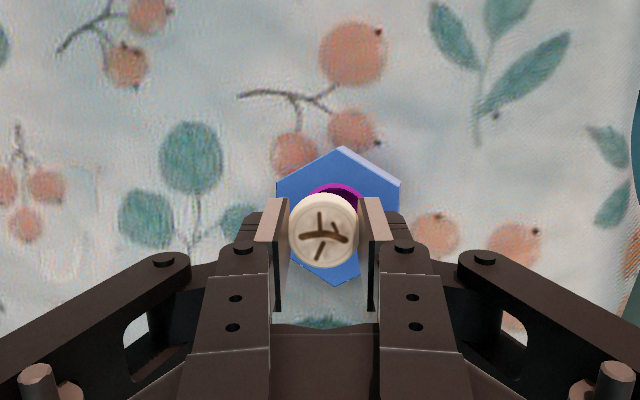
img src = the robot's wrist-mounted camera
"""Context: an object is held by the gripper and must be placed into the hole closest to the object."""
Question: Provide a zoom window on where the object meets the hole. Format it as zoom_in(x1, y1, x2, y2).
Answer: zoom_in(260, 110, 410, 260)
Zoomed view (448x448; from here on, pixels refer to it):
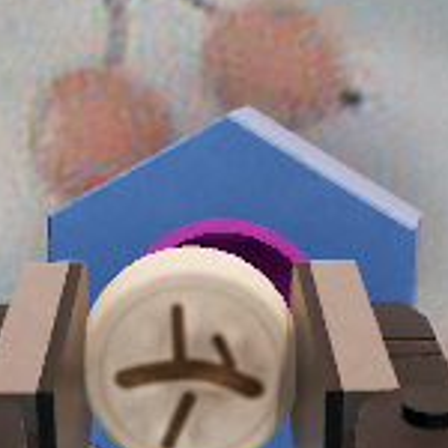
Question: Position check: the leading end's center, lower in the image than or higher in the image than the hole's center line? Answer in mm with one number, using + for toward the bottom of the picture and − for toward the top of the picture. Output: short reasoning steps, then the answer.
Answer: Leading end at (190, 345), hole at (224, 327)
Gap along the axis ≈ 26.8 mm
Pushed straight in, it lands at (229, 302)
Its miss has a component of 25.1 px toward the top of the picture
Scale that way ≈ 7.16 px/mm
Offset = 25.1 / 7.16 = 3.5 mm
So: -3.5
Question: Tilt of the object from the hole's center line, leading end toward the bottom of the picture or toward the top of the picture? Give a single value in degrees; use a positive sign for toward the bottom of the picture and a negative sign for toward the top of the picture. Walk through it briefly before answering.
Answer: Leading end at (190, 345)
10 mm back along its center line: (190, 373)
If it were straight, that would be at (172, 365)
The difference has a component of 7.2 px toward the bottom of the picture
At about 8.75 px/mm, that's 7.2 / 8.75 = 0.8 mm
Its tail end leans asin(0.8 / 10) = 5° that way, so its leading end points toward the top of the picture
So: -5
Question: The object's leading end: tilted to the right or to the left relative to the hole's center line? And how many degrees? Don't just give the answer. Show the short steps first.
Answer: Leading end at (190, 345)
10 mm back along its center line: (190, 373)
If it were straight, that would be at (172, 365)
The difference has a component of 17.3 px to the right
At about 8.81 px/mm, that's 17.3 / 8.81 = 2.0 mm
Its tail end leans asin(2.0 / 10) = 12° that way, so its leading end points to the left
So: Left, 12°
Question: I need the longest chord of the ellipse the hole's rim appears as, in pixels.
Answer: 192 px
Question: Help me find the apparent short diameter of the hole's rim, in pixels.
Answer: 183 px
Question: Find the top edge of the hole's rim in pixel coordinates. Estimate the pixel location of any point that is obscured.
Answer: (225, 232)
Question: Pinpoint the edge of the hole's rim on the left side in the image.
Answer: (131, 323)
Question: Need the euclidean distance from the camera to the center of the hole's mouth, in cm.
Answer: 19.2 cm
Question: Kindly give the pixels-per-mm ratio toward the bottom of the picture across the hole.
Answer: 7.1
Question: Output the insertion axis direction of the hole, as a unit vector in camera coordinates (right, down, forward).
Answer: [0.21, -0.17, 0.96]
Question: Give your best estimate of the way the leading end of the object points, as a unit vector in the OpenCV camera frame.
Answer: [0.01, -0.25, 0.97]
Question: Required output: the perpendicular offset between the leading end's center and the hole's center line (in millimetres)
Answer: 3.6 mm
